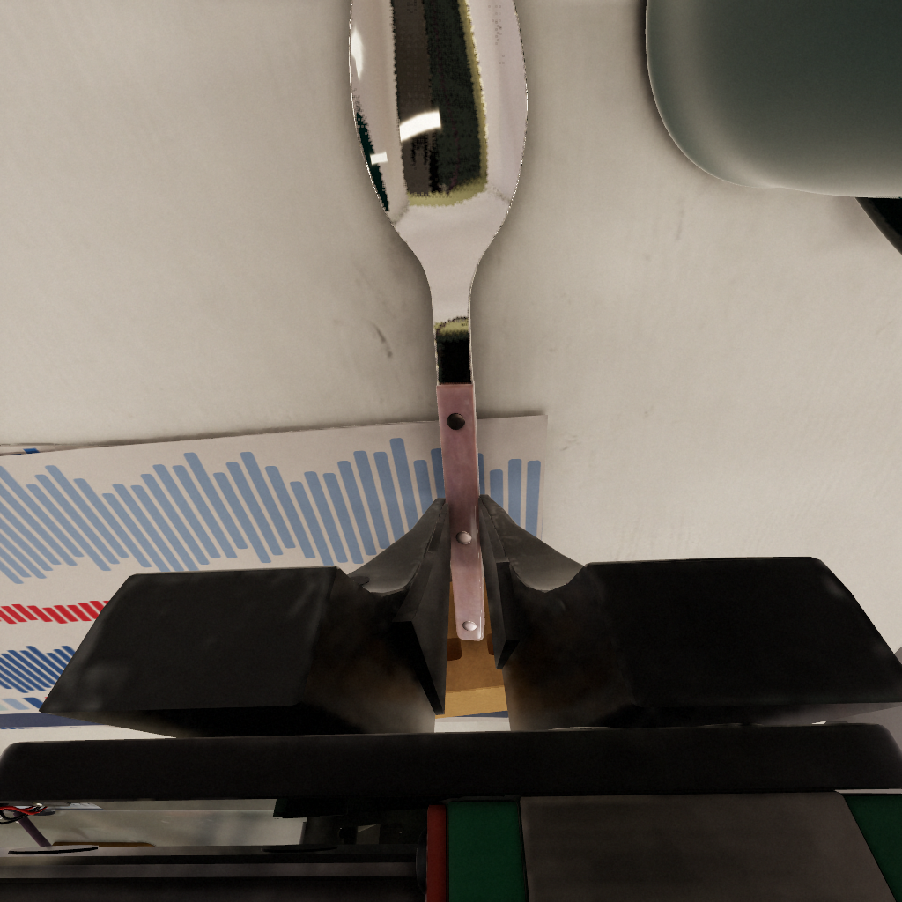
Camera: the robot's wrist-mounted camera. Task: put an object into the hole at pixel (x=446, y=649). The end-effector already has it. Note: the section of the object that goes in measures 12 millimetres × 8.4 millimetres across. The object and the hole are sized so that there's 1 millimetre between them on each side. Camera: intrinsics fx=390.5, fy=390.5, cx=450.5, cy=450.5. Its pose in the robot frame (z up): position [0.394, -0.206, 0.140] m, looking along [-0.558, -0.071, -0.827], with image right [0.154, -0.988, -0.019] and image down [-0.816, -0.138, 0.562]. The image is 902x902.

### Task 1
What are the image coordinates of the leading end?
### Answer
(471, 635)
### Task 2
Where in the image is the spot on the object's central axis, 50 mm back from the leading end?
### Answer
(465, 545)
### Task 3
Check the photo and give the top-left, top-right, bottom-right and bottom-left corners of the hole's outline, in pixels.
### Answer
(430, 640), (460, 637), (462, 659), (431, 662)
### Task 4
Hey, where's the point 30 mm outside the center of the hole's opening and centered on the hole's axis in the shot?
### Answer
(438, 610)
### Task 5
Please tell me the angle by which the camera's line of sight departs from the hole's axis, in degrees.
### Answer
30°
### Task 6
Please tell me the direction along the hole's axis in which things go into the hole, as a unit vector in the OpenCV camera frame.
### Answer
[0.09, 0.82, 0.56]
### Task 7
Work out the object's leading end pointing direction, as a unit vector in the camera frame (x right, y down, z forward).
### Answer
[0.07, 0.90, 0.43]
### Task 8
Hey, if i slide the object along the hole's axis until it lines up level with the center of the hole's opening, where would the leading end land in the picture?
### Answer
(473, 649)
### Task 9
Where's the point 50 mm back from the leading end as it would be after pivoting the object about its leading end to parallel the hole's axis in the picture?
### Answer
(462, 560)
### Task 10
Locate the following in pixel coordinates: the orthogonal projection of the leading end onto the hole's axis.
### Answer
(443, 636)
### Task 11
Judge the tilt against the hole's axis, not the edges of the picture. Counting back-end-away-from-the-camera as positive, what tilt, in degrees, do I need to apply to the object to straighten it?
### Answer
-8 degrees
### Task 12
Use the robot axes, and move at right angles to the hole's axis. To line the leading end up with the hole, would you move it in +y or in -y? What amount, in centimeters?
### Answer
+y, 1.20 cm
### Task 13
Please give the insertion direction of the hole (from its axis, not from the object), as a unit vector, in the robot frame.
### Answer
[-0.97, -0.25, 0.00]
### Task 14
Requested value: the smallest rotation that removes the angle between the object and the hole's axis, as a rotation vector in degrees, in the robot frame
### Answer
[2, -8, 1]
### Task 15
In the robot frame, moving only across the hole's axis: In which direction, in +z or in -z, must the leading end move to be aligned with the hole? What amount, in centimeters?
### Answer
-z, 0.02 cm
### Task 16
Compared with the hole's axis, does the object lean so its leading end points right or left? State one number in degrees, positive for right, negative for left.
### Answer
-3
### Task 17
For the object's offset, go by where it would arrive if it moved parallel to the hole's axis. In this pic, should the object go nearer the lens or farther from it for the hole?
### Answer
Farther
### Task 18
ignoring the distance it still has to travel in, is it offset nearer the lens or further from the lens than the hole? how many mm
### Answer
nearer the lens, 2.1 mm
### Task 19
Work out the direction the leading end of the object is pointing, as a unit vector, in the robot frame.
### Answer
[-0.96, -0.22, 0.15]
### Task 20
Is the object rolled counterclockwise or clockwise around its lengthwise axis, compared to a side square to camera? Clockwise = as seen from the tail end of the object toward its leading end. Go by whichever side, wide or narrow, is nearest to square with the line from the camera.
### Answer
clockwise
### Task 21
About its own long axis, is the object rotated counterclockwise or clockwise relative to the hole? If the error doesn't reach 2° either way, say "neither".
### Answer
clockwise
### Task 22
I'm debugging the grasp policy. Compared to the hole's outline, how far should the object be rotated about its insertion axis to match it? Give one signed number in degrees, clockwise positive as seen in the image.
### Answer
-11°
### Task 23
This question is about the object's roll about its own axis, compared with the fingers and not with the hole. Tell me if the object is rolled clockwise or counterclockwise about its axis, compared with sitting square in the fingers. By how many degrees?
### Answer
clockwise, 7°
